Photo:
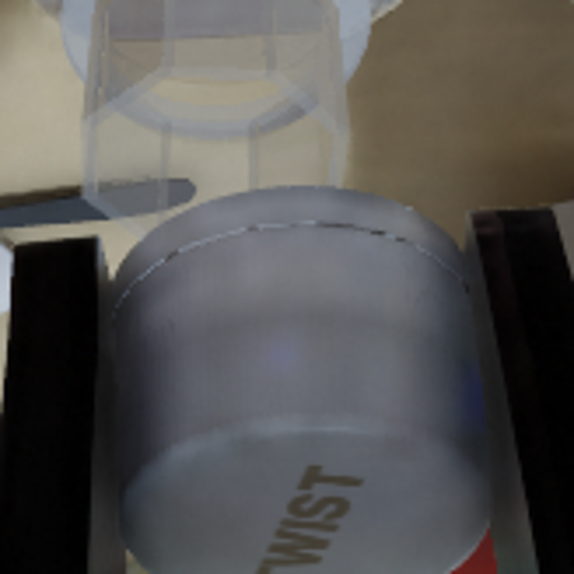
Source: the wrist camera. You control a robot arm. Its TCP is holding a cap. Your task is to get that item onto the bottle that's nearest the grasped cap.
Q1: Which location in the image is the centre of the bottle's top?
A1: (213, 165)
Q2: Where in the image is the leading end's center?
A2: (289, 302)
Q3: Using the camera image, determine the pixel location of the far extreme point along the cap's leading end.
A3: (288, 403)
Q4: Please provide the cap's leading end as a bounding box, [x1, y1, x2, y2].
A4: [109, 185, 470, 402]
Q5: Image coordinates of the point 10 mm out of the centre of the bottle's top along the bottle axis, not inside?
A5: (212, 246)
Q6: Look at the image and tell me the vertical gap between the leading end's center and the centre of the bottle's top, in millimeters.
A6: 13.8 mm
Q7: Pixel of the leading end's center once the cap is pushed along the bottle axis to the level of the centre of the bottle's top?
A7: (284, 188)
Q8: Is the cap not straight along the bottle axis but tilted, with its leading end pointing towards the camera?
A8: yes
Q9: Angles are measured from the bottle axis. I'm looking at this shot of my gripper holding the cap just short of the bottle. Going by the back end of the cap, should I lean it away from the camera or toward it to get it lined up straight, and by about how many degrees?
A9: Toward the camera, 4°
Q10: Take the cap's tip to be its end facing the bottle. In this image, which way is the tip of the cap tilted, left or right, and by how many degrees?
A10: Left, 2 degrees
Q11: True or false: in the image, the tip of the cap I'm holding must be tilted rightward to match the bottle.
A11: True
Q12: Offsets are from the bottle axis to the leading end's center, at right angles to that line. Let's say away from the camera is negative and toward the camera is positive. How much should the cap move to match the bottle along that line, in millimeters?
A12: +3.2 mm
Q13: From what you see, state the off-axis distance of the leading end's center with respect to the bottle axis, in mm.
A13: 7.5 mm
